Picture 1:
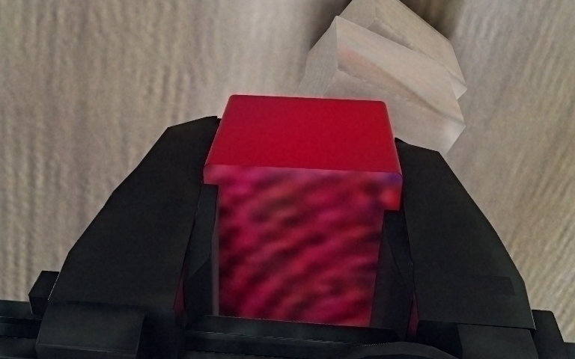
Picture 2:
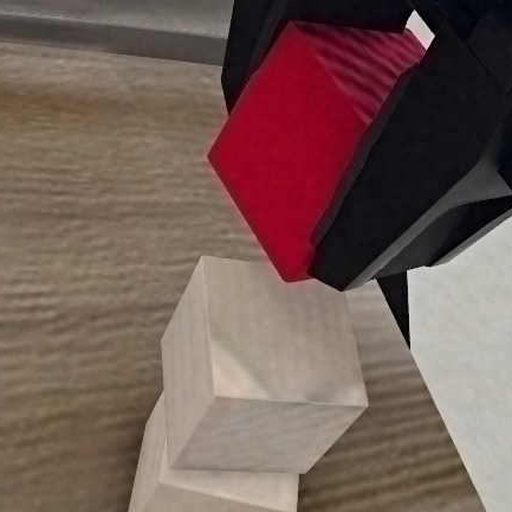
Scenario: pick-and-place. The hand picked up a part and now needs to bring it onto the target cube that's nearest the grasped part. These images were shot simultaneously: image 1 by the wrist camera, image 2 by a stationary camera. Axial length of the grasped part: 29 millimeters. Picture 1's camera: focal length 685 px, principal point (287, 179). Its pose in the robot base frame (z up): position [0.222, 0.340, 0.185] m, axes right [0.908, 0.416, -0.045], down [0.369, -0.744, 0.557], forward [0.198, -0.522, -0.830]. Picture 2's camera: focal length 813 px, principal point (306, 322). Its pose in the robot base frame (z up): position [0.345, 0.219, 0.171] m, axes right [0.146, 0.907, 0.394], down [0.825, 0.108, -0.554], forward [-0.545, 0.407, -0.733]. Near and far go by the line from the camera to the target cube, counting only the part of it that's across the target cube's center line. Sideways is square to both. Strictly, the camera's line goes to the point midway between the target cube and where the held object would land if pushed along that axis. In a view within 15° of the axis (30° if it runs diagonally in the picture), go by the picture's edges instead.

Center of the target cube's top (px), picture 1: (369, 153)
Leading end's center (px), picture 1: (304, 168)
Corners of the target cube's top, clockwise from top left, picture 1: (337, 67), (468, 126), (396, 227), (276, 179)
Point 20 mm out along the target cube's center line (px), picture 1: (375, 209)
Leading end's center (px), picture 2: (306, 210)
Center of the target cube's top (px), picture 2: (285, 328)
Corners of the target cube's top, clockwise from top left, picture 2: (200, 252), (343, 273), (371, 406), (214, 394)
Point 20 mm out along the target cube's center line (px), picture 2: (330, 260)
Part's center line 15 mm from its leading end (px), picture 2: (349, 149)
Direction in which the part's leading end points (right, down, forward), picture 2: [-0.48, 0.58, 0.66]
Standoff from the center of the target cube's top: 16 mm
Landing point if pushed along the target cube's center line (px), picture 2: (273, 264)
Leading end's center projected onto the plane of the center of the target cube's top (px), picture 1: (306, 127)
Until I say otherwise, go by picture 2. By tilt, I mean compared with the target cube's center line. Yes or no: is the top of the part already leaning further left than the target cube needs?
no
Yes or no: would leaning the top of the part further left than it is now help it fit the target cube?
yes
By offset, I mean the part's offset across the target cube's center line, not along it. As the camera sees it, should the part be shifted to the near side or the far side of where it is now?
the near side
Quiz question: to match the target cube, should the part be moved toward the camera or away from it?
Toward it
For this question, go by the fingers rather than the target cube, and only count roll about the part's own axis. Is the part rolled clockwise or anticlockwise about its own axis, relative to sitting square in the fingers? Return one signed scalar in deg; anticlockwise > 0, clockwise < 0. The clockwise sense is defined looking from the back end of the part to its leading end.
+2
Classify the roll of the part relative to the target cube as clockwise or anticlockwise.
Anticlockwise
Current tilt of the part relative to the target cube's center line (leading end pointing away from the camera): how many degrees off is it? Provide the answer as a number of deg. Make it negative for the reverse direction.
-5
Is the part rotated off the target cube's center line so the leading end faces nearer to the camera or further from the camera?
Nearer
